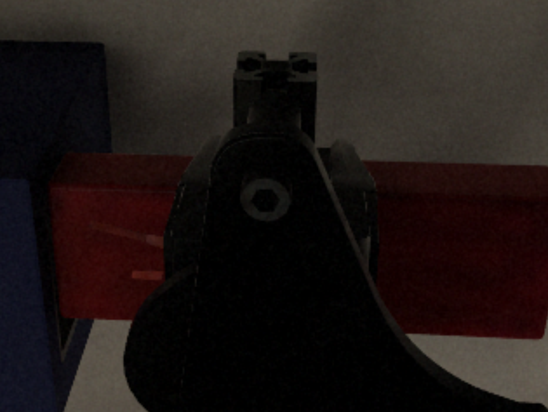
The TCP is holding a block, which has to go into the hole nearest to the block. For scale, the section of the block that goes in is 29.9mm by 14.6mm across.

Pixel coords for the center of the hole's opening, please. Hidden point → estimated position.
x=65, y=260
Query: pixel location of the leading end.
x=60, y=234
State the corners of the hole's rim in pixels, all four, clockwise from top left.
x=68, y=168, x=81, y=300, x=62, y=353, x=45, y=213
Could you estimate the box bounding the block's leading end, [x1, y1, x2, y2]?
[45, 149, 73, 318]
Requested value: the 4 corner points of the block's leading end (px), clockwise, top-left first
x=64, y=149, x=73, y=277, x=55, y=318, x=45, y=183
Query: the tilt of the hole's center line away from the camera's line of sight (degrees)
76.0
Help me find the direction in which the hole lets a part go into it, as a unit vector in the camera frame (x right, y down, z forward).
[-1.00, -0.03, 0.08]
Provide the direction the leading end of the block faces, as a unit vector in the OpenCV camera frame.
[-1.00, -0.05, 0.08]
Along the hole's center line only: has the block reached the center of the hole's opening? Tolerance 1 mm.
Yes
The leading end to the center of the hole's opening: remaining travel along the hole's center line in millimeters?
0.7 mm
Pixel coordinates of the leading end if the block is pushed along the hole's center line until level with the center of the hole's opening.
x=56, y=234
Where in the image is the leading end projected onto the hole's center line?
x=68, y=260
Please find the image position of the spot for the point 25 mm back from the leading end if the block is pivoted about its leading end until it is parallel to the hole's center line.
x=189, y=239
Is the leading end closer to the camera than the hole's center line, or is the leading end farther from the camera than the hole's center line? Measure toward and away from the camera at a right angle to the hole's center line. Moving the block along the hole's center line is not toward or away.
Closer
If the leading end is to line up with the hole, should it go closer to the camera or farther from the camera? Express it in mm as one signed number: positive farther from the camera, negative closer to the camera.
7.7
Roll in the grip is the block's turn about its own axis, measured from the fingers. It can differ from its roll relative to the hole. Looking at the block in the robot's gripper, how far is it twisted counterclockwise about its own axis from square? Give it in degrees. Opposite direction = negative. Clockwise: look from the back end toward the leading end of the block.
-1.3
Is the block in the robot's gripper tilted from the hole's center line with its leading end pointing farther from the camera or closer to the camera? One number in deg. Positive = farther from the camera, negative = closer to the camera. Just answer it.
-0.4
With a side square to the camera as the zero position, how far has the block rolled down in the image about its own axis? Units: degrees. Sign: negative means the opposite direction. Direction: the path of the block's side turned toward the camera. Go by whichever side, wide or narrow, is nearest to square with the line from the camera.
30.8
